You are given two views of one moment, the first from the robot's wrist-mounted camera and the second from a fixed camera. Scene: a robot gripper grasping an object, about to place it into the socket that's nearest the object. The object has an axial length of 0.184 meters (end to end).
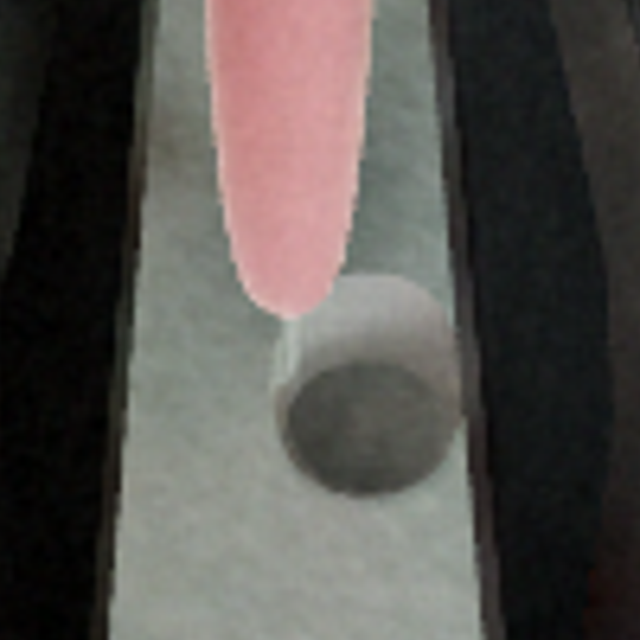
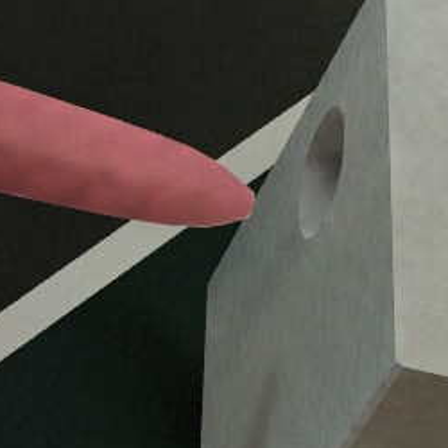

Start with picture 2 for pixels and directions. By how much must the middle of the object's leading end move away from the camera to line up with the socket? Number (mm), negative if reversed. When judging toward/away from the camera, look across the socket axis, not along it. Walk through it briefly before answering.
Picture 2: leading end at (250, 205), socket at (321, 171)
Picture 1: leading end at (288, 297), socket at (367, 380)
Let g be the gap along the axis, d the offset away from picture 2's camera, and s the offset downward in picture 2
s ≈ 5.1 mm
In picture 2 it looks 6.2 mm out along the axis: 0.96 g + 0.27 d = 6.2
In picture 1 it looks -5.9 mm across the axis (right is positive): 0.69 d - 0.73 s = -5.9
Solving: g = 7.3 mm, d = -3.2 mm
=> +3.2
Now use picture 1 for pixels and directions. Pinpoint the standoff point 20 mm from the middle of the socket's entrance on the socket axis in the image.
(368, 210)
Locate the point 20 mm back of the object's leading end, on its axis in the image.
(288, 129)
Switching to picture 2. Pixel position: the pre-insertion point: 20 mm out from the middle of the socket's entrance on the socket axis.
(140, 126)
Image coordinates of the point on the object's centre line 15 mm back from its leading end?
(112, 168)
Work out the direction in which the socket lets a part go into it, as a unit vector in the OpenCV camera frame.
[0.92, 0.26, 0.28]
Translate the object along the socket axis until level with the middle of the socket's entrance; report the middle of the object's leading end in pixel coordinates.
(317, 221)
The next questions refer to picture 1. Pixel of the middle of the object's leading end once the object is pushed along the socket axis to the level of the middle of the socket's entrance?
(289, 358)
